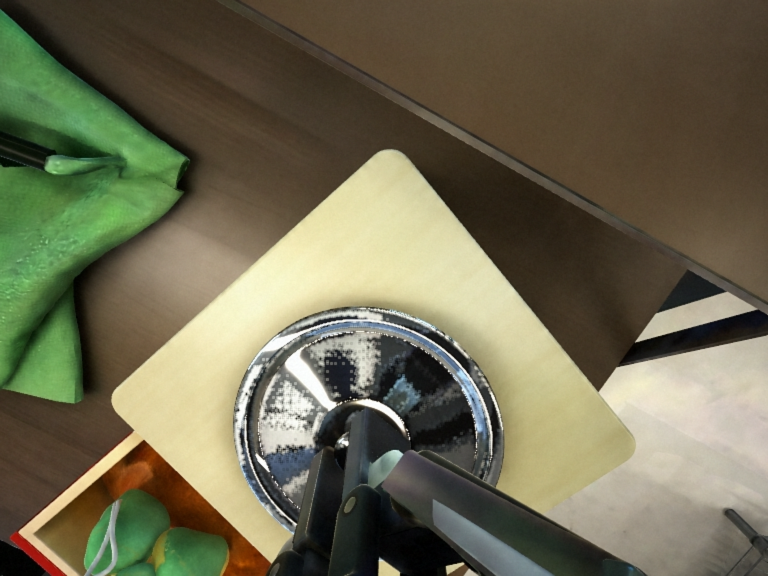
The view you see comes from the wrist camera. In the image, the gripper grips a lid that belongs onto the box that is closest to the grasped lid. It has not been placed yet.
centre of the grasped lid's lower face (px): (364, 437)
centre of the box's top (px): (366, 425)
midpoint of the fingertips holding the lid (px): (361, 448)
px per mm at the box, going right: 2.6
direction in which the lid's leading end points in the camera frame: [0.12, -0.17, 0.98]
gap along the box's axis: 9 mm
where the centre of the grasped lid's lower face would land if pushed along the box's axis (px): (367, 425)
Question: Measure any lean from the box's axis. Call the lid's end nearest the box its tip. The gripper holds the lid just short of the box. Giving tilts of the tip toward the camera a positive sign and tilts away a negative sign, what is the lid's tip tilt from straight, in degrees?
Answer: -2.0°
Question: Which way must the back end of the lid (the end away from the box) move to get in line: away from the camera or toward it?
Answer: Away from the camera
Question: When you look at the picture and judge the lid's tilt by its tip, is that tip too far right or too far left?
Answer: The tip is too far right.
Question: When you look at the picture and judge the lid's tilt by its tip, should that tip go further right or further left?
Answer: The tip should go further left.
